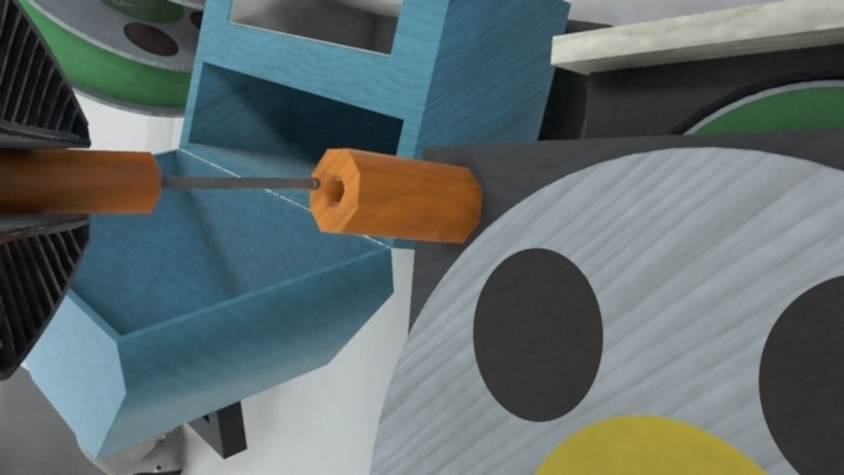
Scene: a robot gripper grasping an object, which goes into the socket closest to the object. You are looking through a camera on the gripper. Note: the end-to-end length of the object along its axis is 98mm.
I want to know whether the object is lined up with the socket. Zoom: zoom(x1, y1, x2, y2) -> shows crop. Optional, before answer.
zoom(210, 80, 380, 250)
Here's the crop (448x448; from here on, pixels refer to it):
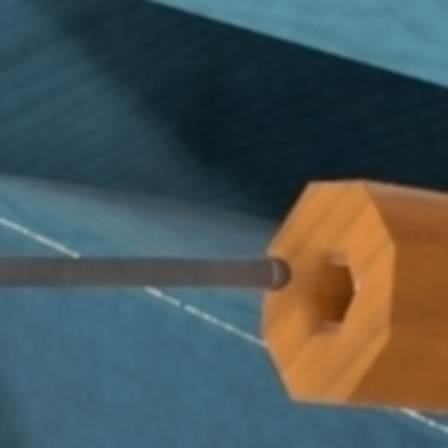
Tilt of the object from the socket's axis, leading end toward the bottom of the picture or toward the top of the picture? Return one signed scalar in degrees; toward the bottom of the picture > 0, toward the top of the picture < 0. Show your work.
Leading end at (288, 273)
20 mm back along its center line: (116, 272)
If it were straight, that would be at (116, 252)
The difference has a component of 20.0 px toward the bottom of the picture
At about 10.45 px/mm, that's 20.0 / 10.45 = 1.9 mm
Its tail end leans asin(1.9 / 20) = 5° that way, so its leading end points toward the top of the picture
Final answer: -5
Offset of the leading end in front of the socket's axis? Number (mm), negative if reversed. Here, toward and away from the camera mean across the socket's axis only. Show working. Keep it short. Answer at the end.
Leading end at (288, 273), socket at (325, 291)
Gap along the axis ≈ 0.9 mm
Pushed straight in, it lands at (296, 274)
Its miss has a component of 30.8 px away from the viewer
Scale that way ≈ 5.71 px/mm
Offset = 30.8 / 5.71 = 5.4 mm
Final answer: -5.4
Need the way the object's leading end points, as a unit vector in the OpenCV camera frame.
[0.75, -0.03, 0.66]
